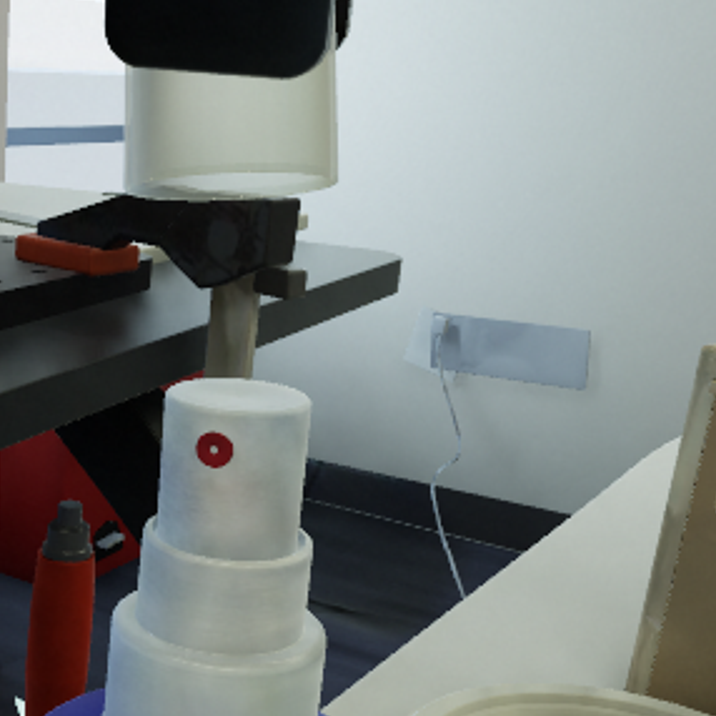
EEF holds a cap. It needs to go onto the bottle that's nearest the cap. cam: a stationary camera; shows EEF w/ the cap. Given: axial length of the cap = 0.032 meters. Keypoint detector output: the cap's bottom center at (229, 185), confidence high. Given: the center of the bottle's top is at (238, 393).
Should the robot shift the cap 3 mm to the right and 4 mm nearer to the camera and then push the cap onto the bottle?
Not yet. Swing the cap's rear end 5.3° to the right and 2.5° further from the camera, pivoting on its bottom. Then make that move, and slide it straight on.
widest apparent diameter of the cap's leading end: 215 px
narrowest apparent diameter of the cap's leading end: 28 px
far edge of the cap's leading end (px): (231, 172)
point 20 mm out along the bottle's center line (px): (254, 221)
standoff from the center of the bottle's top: 23 mm
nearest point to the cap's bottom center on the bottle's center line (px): (257, 190)
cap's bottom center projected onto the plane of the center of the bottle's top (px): (213, 383)
